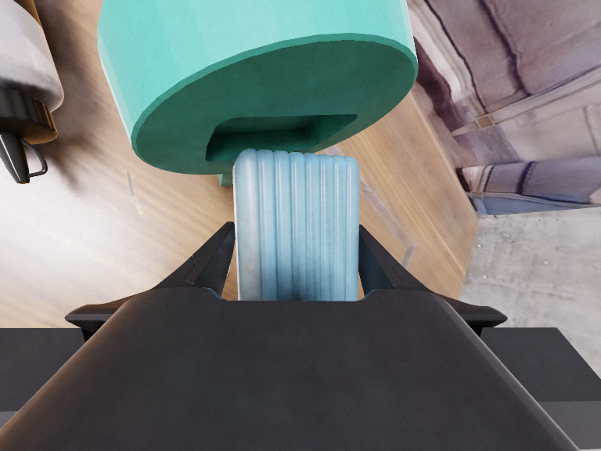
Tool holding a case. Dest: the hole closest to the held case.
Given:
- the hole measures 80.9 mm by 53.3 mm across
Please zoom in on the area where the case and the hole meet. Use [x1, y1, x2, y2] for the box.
[130, 60, 390, 320]
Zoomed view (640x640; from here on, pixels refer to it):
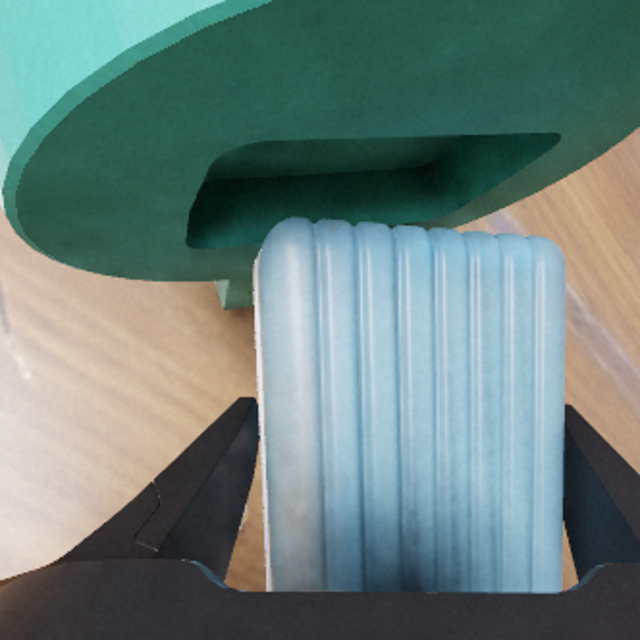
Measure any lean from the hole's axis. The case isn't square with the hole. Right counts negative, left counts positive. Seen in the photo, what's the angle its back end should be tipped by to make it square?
-14.8°
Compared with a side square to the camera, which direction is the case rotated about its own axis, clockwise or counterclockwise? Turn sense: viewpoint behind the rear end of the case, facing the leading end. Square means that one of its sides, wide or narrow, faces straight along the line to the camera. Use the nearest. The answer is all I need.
Clockwise
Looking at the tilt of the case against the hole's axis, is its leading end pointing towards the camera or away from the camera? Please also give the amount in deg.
Away, 2.2°
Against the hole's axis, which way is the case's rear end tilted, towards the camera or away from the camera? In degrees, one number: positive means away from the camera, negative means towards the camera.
-2.2
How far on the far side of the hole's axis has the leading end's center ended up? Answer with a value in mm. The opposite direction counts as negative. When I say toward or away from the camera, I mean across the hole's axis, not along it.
15.1
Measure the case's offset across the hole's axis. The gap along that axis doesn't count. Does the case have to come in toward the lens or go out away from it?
in
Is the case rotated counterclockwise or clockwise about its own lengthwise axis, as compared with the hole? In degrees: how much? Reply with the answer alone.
Counterclockwise, 12.5°
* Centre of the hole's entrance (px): (373, 194)
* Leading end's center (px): (403, 240)
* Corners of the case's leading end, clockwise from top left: (282, 208), (549, 230), (481, 260), (273, 248)
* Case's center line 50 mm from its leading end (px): (406, 429)
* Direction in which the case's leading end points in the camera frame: [-0.01, -1.00, -0.09]
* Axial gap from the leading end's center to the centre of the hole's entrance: 8.6 mm
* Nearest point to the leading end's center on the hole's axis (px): (384, 231)
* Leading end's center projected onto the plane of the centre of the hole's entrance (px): (394, 207)
